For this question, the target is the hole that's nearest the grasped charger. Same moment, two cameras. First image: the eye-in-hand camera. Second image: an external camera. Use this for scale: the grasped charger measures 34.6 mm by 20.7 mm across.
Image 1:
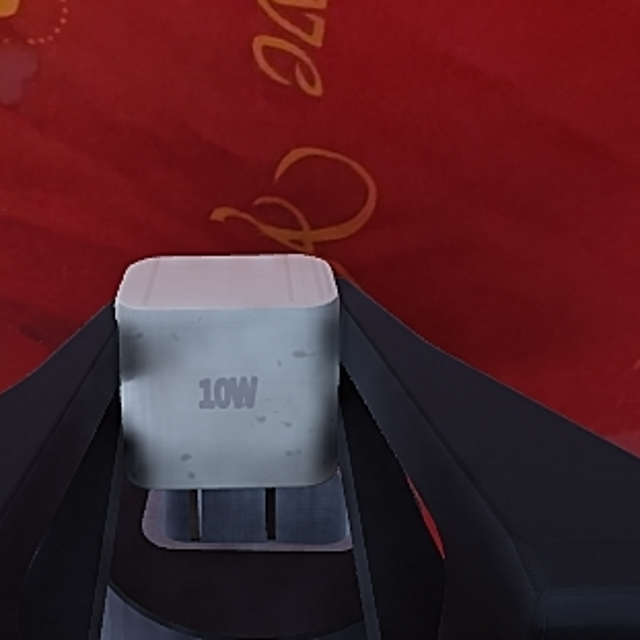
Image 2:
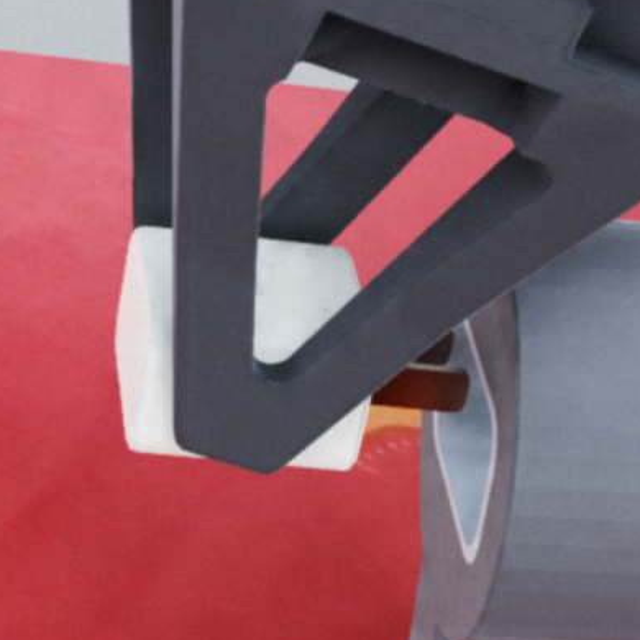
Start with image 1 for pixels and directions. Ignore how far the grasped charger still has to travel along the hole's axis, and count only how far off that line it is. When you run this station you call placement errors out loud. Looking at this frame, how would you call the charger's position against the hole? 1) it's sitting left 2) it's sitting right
1

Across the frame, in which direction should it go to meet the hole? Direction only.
right

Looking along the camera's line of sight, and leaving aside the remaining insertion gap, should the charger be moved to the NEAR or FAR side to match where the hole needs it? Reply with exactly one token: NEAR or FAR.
FAR

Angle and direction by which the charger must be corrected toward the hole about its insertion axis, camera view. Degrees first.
2° clockwise

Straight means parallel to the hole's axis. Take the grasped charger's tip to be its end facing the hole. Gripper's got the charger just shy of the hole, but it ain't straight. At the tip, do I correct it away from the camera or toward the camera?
Toward

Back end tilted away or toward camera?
toward
